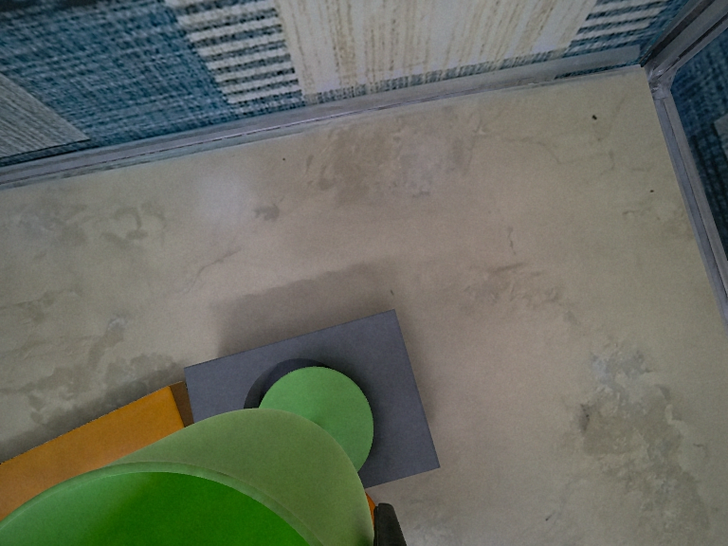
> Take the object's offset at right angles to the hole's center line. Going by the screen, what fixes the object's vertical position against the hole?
Bring it higher
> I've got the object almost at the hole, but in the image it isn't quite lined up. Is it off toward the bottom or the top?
bottom
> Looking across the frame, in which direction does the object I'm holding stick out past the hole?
To the right.
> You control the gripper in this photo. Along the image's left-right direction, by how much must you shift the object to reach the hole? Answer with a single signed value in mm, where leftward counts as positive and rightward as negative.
+12.6 mm
